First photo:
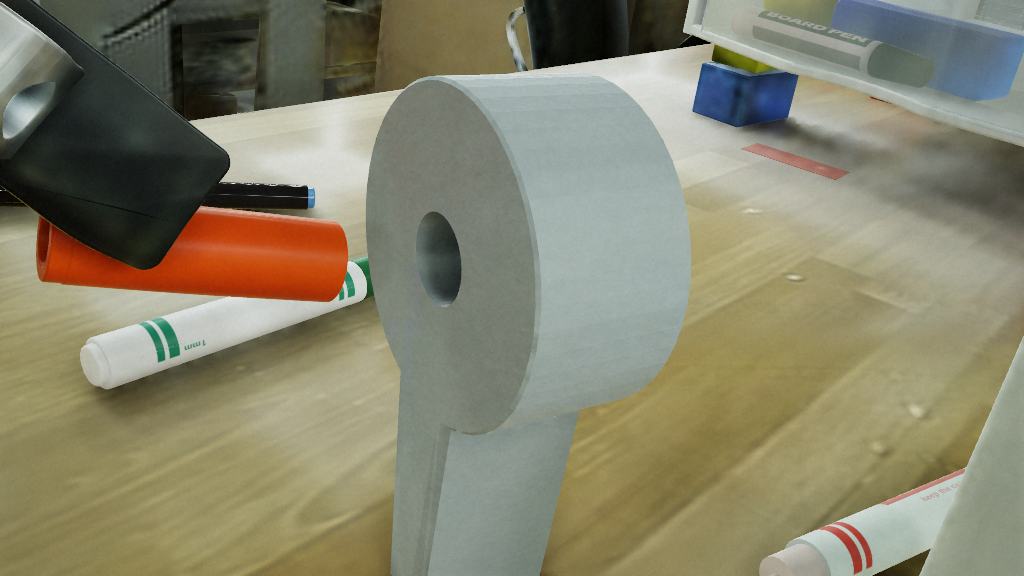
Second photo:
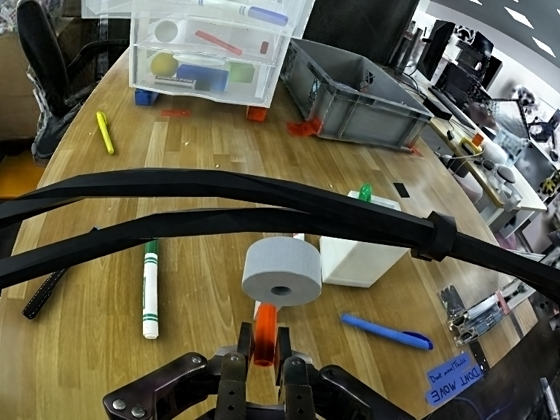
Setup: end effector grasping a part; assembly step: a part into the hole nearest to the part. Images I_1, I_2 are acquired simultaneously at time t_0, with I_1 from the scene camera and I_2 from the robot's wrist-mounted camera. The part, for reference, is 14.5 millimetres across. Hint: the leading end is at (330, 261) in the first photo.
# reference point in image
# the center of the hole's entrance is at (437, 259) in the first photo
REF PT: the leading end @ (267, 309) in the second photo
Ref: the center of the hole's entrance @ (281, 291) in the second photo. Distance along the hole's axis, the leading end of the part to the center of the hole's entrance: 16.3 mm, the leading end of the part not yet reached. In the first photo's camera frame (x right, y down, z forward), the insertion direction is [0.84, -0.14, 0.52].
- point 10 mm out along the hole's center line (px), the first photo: (386, 266)
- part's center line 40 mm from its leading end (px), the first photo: (87, 241)
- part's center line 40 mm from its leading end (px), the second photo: (263, 355)
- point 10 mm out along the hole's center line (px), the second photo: (280, 302)
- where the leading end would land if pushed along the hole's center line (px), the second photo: (269, 290)
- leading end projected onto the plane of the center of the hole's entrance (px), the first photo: (413, 250)
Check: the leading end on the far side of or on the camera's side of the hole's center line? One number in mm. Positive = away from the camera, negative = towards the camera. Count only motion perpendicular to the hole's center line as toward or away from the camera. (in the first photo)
9.4
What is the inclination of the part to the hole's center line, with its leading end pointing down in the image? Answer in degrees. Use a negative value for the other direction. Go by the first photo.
11
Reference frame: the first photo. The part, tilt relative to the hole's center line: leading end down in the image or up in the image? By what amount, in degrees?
down, 11 degrees
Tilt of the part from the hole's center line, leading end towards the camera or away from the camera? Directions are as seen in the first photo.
away
